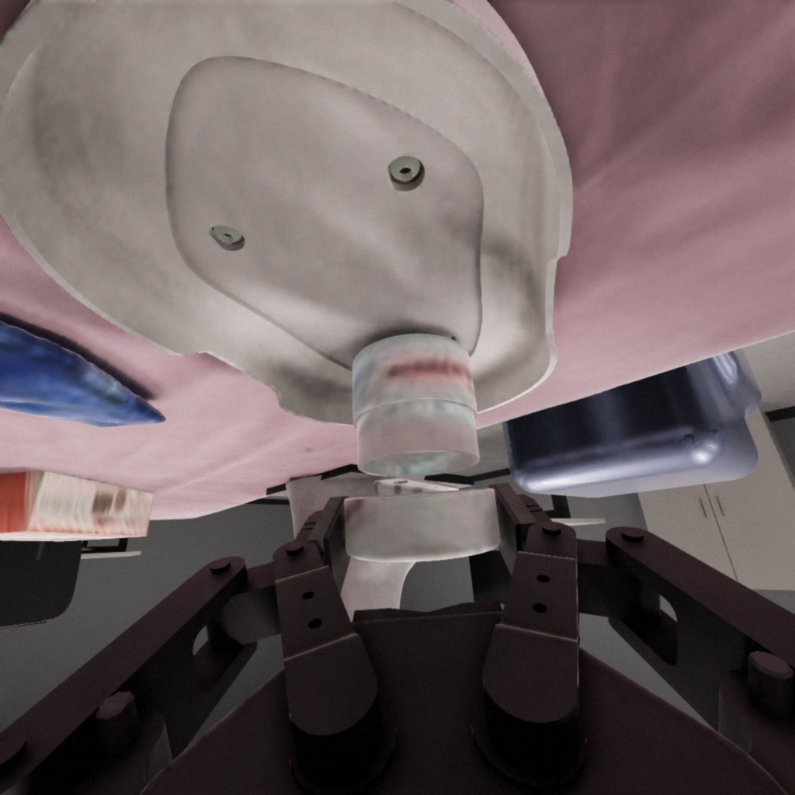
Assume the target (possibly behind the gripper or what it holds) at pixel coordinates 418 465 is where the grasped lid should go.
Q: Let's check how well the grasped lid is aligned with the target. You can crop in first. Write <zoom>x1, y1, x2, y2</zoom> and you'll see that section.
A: <zoom>290, 390, 540, 640</zoom>
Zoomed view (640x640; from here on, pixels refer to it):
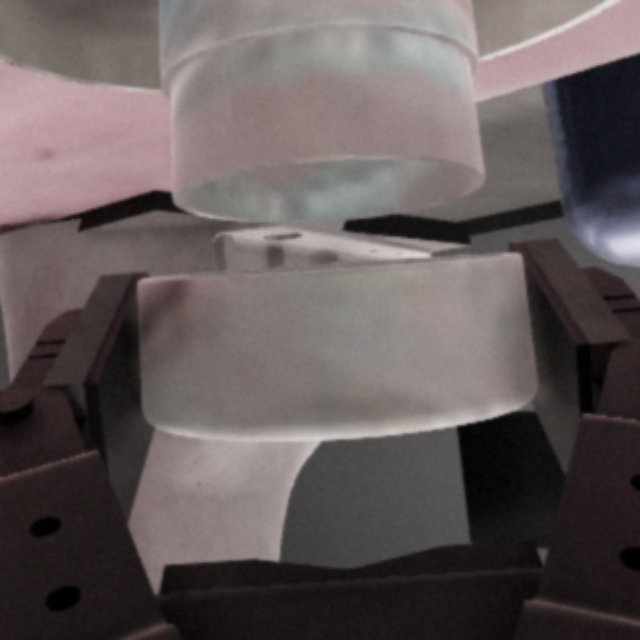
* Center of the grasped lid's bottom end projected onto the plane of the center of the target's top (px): (323, 201)
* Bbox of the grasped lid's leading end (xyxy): [137, 253, 521, 280]
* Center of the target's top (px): (328, 195)
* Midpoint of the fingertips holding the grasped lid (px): (333, 324)
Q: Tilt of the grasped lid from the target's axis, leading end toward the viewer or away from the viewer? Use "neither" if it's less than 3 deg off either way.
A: Toward
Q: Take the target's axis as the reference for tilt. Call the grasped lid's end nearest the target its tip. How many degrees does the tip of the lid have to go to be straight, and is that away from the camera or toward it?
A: 8°, away from the camera
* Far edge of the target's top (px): (329, 221)
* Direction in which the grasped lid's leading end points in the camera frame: [-0.07, -0.97, 0.23]
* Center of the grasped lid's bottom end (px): (328, 266)
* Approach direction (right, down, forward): [-0.06, -0.93, 0.37]
